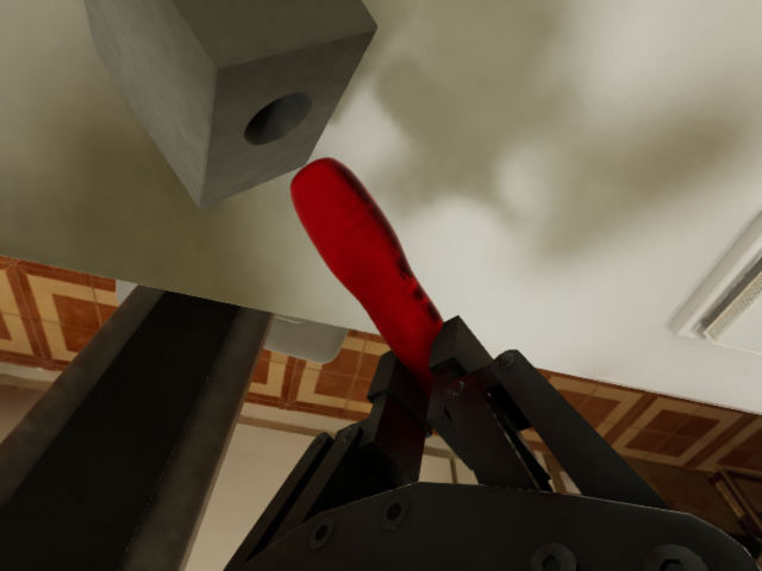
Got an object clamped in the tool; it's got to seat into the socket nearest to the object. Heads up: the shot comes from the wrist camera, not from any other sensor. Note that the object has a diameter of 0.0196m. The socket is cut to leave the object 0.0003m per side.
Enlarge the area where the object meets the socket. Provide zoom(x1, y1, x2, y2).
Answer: zoom(100, 0, 550, 450)
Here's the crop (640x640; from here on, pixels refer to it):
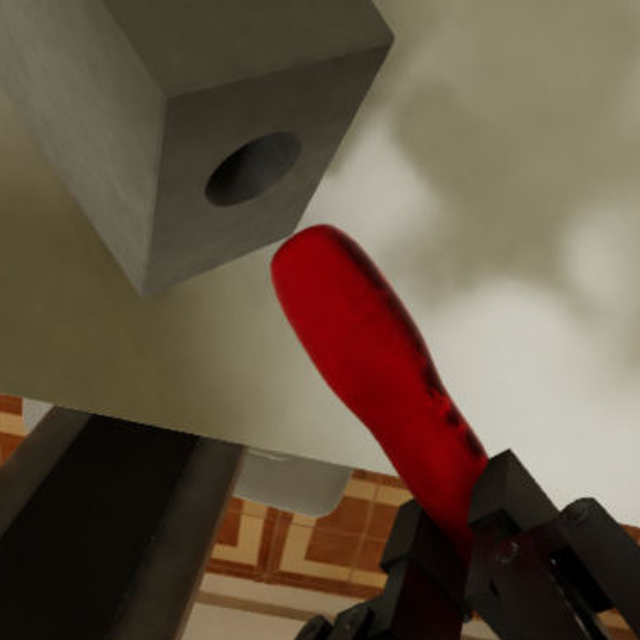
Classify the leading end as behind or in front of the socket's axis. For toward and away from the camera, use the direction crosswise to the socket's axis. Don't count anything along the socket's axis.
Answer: in front
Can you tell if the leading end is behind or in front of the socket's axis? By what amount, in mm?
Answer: 2.7 mm in front
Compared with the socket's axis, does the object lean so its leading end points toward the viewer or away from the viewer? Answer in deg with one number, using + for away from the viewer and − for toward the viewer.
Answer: -1
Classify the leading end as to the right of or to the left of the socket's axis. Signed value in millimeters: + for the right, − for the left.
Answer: -0.3
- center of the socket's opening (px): (254, 171)
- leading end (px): (296, 238)
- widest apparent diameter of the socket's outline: 111 px
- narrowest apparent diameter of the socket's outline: 50 px
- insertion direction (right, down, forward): [-0.55, -0.84, -0.03]
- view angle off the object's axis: 74 degrees
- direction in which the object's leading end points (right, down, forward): [-0.55, -0.84, -0.05]
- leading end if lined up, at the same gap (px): (300, 241)
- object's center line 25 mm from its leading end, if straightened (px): (373, 355)
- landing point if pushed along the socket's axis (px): (249, 166)
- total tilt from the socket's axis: 1 degree
